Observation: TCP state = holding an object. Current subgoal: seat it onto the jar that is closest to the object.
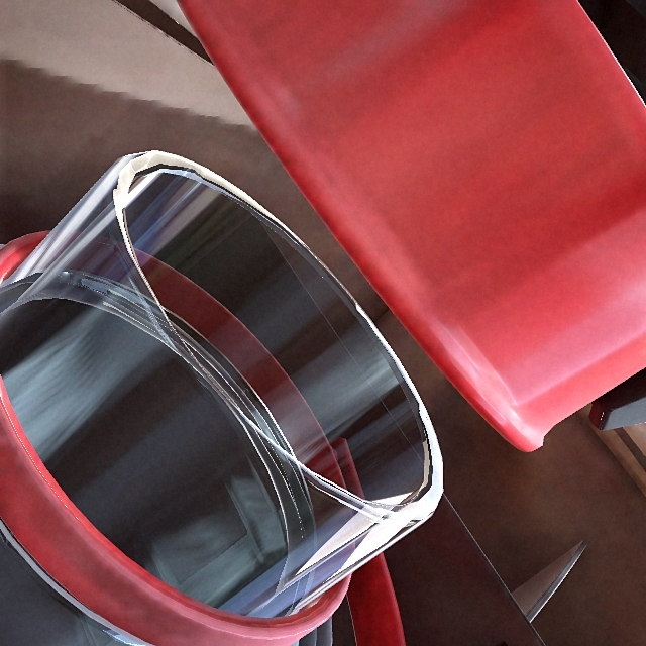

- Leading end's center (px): (360, 205)
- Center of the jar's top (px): (298, 319)
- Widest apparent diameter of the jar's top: 475 px
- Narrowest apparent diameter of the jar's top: 164 px
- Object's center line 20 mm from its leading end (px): (446, 140)
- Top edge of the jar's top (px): (144, 147)
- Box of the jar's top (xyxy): [111, 148, 445, 520]
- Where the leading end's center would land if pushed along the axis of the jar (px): (258, 298)

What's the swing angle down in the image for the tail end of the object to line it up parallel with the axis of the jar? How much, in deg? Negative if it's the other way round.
-5

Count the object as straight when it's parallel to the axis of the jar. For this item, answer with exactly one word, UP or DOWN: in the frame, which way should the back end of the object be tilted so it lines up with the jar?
UP

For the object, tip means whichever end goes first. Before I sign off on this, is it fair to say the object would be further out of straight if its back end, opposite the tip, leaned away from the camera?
Yes

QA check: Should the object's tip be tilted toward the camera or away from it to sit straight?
The tip should be tilted 5° away from the camera.

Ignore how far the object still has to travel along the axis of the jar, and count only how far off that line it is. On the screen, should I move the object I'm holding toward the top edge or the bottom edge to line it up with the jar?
bottom

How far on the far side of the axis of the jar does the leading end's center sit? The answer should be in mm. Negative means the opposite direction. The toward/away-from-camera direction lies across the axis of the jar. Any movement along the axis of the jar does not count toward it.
-10

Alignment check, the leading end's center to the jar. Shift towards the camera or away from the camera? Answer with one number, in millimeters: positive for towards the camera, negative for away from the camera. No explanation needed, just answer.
-10
